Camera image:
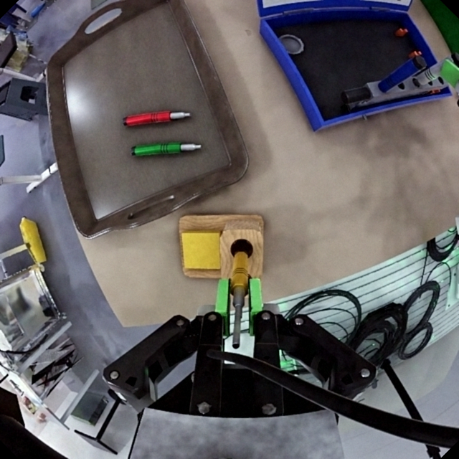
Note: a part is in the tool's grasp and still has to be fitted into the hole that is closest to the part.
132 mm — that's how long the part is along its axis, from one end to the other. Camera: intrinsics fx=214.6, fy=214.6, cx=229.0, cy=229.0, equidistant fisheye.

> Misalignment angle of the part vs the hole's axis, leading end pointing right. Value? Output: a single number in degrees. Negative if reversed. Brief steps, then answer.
Leading end at (241, 254)
50 mm back along its center line: (240, 276)
If it were straight, that would be at (240, 275)
The difference has a component of 0.3 px right
At about 1.21 px/mm, that's 0.3 / 1.21 = 0.2 mm
Its rear end leans asin(0.2 / 50) = 0° that way
Answer: 0
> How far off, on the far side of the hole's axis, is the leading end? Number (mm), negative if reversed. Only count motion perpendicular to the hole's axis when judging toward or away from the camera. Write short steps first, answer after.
Leading end at (241, 254), hole at (241, 249)
Gap along the axis ≈ 6.5 mm
Pushed straight in, it lands at (241, 252)
Its miss has a component of 3.2 px away from the camera
Scale that way ≈ 0.88 px/mm
Offset = 3.2 / 0.88 = 3.6 mm
Answer: 3.6
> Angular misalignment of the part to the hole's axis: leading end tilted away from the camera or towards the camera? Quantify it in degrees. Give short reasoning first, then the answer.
If it were straight, the part would be seen about 20° from end-on
It's seen about 21° from end-on
Its rear end leans 21 - 20 = 1° away from the camera, so its leading end points towards the camera
Answer: towards, 1°
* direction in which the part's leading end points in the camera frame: [0.07, -0.24, 0.97]
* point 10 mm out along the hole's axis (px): (241, 252)
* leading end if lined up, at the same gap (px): (241, 251)
